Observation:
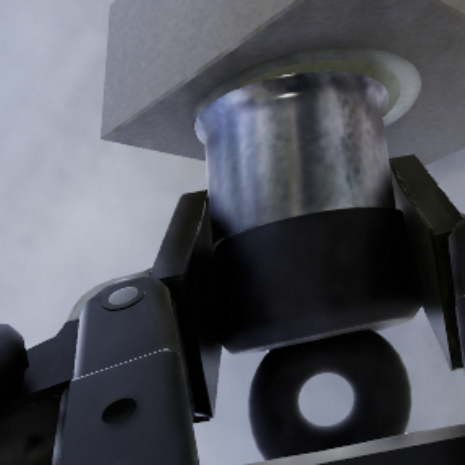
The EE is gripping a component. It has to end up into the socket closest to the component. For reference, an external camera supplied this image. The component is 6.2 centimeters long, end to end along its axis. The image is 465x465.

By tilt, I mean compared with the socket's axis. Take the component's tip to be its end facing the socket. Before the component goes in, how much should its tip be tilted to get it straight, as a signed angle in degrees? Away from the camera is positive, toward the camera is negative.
+3.0°
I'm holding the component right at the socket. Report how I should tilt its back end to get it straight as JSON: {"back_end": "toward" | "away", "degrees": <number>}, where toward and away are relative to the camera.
{"back_end": "toward", "degrees": 3.0}
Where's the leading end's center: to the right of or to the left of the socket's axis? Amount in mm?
3.6 mm left
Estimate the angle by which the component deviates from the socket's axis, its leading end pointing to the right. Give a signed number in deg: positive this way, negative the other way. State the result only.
0.2
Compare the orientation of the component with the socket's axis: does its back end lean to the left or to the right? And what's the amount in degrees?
0.2° left
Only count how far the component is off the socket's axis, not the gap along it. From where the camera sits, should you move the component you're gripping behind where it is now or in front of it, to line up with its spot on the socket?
Behind
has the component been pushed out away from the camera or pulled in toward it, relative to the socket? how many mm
pulled in toward the camera, 5.7 mm
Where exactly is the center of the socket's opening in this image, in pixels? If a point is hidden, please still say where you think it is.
(307, 108)
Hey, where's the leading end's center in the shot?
(292, 114)
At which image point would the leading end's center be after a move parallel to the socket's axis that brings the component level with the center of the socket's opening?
(290, 100)
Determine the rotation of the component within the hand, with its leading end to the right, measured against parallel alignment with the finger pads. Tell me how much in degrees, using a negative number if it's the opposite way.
1.6
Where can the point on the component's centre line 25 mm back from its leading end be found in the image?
(308, 238)
